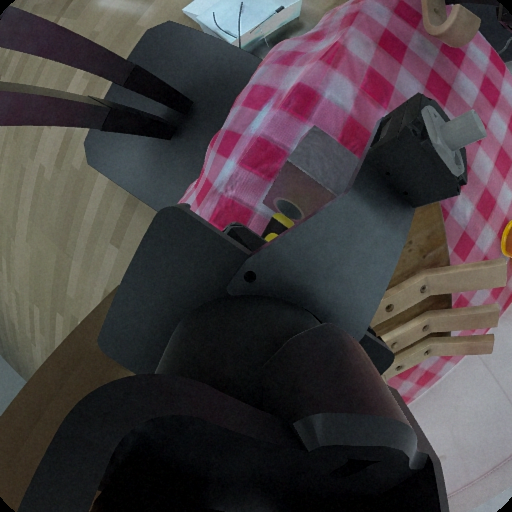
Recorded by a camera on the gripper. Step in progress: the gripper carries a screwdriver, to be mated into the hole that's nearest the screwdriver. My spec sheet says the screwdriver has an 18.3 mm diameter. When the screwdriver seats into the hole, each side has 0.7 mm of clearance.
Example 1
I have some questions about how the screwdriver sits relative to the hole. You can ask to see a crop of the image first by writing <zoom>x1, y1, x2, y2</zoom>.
<zoom>240, 160, 340, 260</zoom>
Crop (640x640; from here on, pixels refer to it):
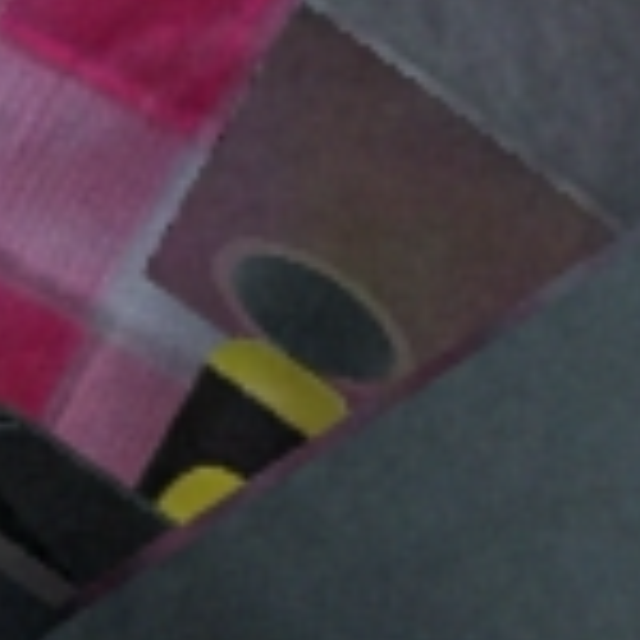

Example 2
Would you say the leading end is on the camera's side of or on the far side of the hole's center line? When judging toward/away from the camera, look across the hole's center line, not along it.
Far side

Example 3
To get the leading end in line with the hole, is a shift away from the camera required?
No

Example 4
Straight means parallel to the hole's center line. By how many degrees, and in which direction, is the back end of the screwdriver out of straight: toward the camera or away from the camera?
23°, away from the camera

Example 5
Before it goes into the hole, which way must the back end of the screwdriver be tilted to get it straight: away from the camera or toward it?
The back end must be tilted 23° toward the camera.

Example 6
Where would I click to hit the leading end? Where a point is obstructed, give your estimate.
(303, 370)

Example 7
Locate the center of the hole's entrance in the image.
(312, 319)

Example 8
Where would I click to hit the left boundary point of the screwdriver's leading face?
(243, 326)

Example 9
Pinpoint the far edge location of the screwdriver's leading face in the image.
(302, 373)

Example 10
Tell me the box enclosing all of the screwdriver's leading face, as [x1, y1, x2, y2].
[243, 326, 364, 415]

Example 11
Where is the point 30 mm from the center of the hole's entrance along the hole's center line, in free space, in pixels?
(156, 547)

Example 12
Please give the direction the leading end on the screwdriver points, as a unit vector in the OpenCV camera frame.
[0.58, -0.80, -0.16]

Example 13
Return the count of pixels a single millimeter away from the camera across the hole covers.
4.3

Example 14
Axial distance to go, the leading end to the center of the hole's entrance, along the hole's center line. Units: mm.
2.6 mm

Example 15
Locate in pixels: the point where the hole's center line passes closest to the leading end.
(299, 338)

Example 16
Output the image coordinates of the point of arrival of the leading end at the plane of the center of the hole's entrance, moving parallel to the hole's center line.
(316, 352)
